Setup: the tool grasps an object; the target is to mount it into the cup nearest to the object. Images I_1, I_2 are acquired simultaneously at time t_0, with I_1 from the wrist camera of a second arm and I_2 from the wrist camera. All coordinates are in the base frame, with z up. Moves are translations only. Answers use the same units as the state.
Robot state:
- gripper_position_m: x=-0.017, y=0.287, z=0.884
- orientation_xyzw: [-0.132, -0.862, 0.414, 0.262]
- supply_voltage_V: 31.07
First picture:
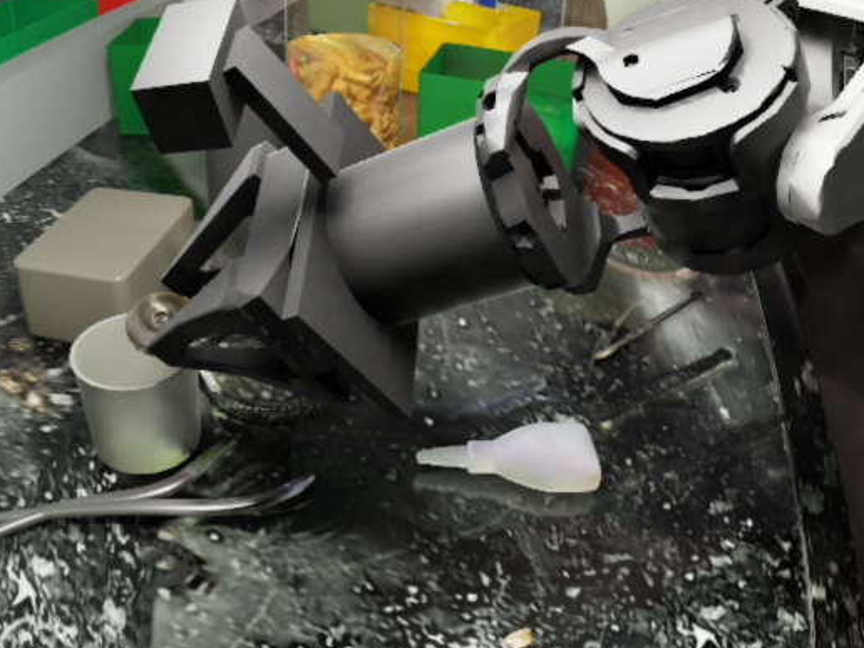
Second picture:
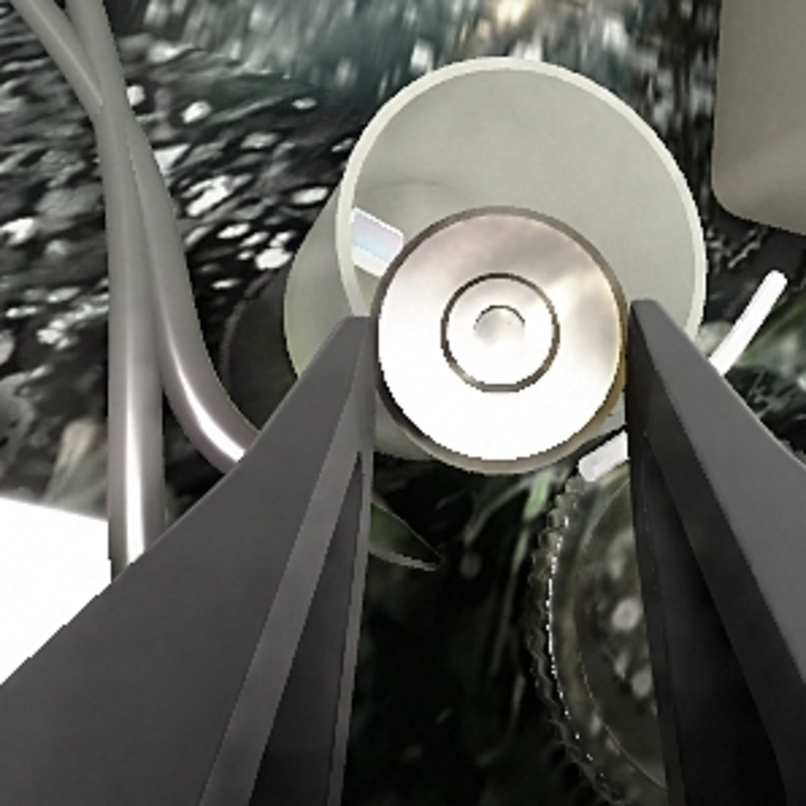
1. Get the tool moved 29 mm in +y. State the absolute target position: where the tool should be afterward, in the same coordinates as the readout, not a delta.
x=-0.017, y=0.316, z=0.884
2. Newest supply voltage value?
31.07 V
